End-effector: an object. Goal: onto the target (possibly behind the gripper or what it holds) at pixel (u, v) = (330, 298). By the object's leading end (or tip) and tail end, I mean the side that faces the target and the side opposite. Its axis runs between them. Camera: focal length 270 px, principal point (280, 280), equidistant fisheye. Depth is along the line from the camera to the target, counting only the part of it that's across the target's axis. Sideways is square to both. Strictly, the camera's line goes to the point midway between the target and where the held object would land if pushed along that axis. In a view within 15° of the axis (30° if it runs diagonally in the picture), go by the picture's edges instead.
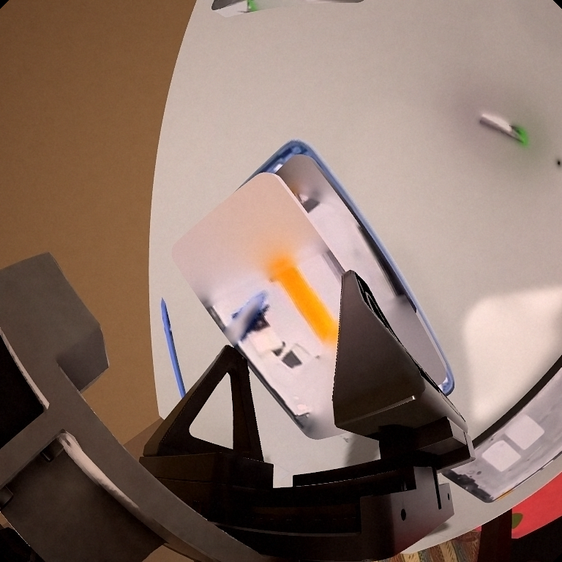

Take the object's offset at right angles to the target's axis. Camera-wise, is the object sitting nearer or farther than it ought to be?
farther
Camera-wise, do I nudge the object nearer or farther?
nearer
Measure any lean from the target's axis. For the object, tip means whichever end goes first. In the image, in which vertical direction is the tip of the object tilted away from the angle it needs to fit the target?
Up
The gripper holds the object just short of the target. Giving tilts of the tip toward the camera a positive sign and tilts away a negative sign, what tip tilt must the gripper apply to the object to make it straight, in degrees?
+6.0°
